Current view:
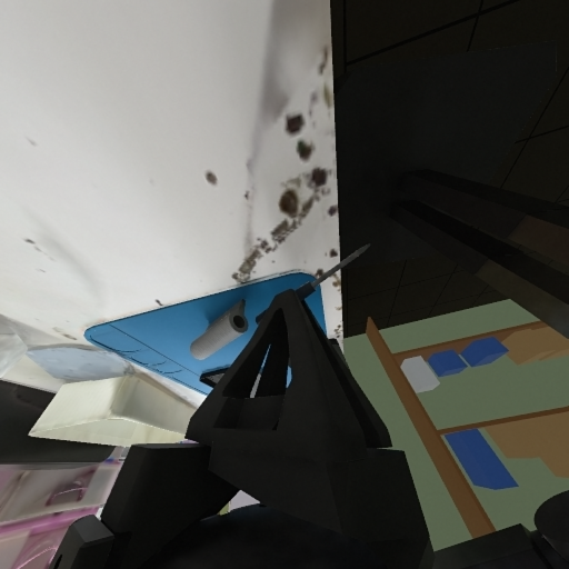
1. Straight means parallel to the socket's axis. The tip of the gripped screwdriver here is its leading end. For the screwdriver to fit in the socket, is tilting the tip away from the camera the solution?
Yes

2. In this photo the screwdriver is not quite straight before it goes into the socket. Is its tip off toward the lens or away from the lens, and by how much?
Toward the lens, 5°

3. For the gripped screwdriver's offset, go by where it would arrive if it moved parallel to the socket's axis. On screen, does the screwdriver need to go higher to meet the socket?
Yes

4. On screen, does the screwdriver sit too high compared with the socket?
No

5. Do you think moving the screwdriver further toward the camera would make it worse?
No

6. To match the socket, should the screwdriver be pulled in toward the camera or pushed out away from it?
Pulled in
